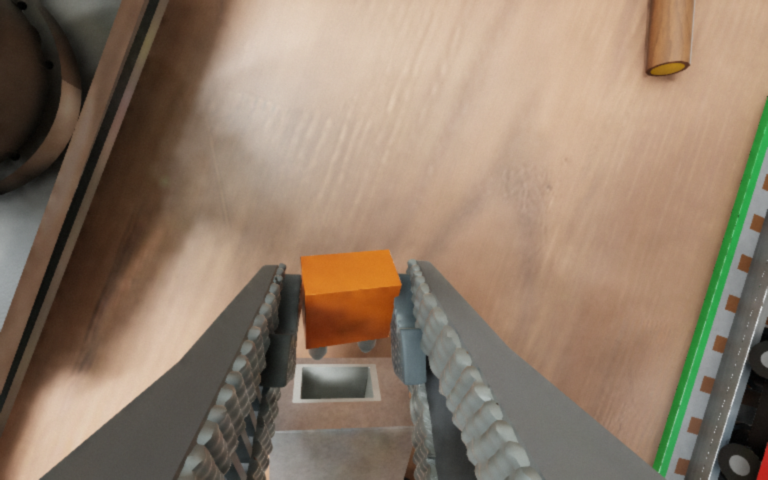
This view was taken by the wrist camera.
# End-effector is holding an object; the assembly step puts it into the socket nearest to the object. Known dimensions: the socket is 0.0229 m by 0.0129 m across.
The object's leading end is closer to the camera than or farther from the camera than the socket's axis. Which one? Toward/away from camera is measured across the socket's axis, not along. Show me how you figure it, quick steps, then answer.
Leading end at (341, 351), socket at (337, 381)
Gap along the axis ≈ 16.9 mm
Pushed straight in, it lands at (337, 391)
Its miss has a component of 9.3 px closer to the camera
Scale that way ≈ 2.51 px/mm
Offset = 9.3 / 2.51 = 3.7 mm
So: Closer

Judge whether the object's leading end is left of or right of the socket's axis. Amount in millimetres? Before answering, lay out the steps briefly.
Leading end at (341, 351), socket at (337, 381)
Gap along the axis ≈ 16.9 mm
Pushed straight in, it lands at (337, 391)
Its miss has a component of 1.2 px right
Scale that way ≈ 3.1 px/mm
Offset = 1.2 / 3.1 = 0.4 mm
So: Right, 0.4 mm

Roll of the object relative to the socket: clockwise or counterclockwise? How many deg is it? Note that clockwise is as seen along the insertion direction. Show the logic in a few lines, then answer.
Across its leading end, its midline runs from (310, 356) to (372, 346)
Matched to the socket, that would run from (309, 352) to (373, 350)
So it's rolled about 8° counterclockwise
So: Counterclockwise, 8°

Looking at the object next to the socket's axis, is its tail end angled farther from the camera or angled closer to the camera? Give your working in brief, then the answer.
If it were straight, the object would be seen about 46° from end-on
It's seen about 30° from end-on
Its tail end leans 46 - 30 = 16° closer to the camera, so its leading end points farther from the camera
So: Closer

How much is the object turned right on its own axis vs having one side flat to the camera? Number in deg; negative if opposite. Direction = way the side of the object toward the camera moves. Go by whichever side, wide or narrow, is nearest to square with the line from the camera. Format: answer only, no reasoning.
15

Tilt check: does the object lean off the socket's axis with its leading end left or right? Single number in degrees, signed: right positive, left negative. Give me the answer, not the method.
0
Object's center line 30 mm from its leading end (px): (348, 286)
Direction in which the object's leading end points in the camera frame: [-0.13, 0.73, 0.67]
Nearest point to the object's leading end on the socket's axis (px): (341, 342)
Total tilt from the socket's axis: 16°
